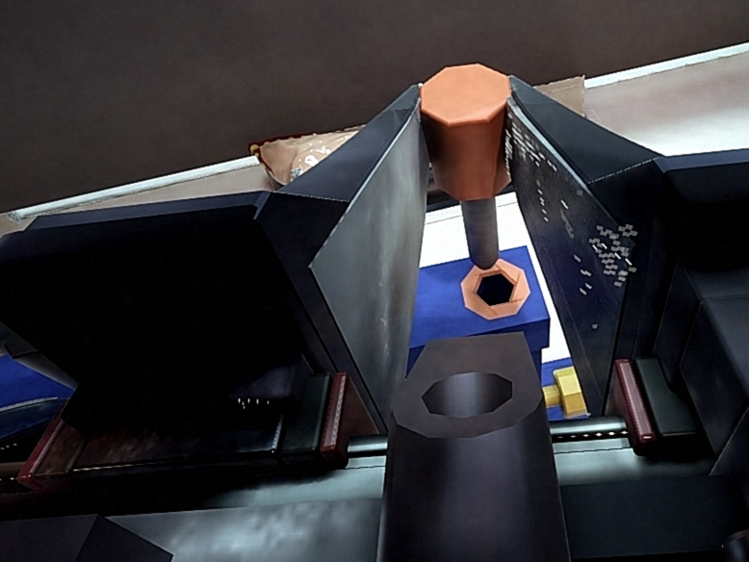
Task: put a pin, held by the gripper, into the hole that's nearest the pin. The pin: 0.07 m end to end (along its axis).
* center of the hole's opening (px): [494, 287]
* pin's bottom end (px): [485, 261]
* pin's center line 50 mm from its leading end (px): [472, 155]
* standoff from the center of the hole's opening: 9.5 mm

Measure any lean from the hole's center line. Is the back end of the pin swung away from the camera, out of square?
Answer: No

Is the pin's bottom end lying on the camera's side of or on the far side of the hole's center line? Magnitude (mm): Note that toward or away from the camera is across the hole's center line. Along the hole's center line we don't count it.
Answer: far side, 4.5 mm

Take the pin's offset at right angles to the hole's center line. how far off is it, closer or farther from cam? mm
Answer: farther, 4.5 mm
